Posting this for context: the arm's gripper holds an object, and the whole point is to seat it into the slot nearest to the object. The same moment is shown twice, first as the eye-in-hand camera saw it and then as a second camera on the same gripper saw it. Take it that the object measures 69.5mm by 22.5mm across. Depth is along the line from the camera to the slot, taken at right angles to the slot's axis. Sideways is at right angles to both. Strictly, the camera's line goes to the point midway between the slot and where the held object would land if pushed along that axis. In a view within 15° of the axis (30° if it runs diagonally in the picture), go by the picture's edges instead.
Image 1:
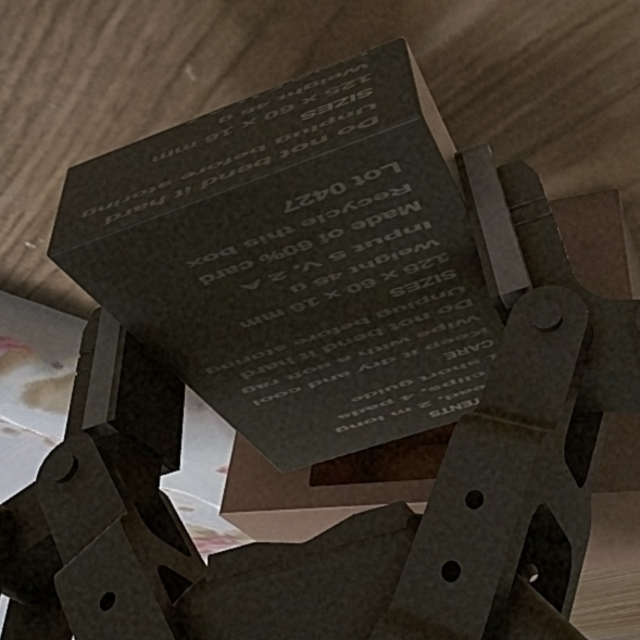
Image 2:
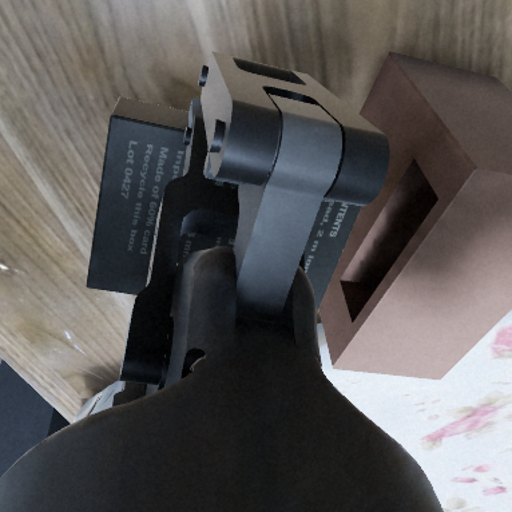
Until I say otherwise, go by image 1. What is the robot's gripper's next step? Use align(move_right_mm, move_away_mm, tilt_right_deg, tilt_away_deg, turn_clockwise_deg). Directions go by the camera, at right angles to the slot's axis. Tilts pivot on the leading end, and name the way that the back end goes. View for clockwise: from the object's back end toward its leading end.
align(-0.3, -2.0, -1, -1, 12)
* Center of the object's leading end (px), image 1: [407, 393]
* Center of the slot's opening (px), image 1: [437, 432]
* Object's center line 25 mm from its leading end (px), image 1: [369, 341]
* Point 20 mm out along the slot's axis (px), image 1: [410, 398]
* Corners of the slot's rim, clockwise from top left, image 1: [320, 401], [570, 375], [577, 469], [308, 487]
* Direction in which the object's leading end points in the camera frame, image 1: [0.37, 0.65, 0.66]
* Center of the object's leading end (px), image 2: [334, 237]
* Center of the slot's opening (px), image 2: [381, 246]
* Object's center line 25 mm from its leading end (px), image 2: [274, 226]
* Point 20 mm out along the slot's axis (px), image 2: [335, 238]
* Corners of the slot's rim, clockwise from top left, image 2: [414, 157], [438, 198], [352, 323], [339, 280]
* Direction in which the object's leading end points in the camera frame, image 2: [0.97, 0.18, 0.16]
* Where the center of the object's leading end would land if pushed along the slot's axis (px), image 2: [378, 244]
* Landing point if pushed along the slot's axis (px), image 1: [433, 426]
